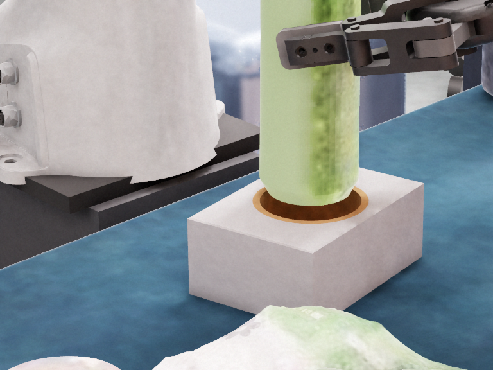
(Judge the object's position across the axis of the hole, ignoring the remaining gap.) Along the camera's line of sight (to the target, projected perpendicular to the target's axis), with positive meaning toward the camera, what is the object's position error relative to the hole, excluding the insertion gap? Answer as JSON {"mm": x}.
{"mm": -8.5}
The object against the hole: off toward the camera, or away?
away
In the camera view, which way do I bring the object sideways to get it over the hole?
To the right
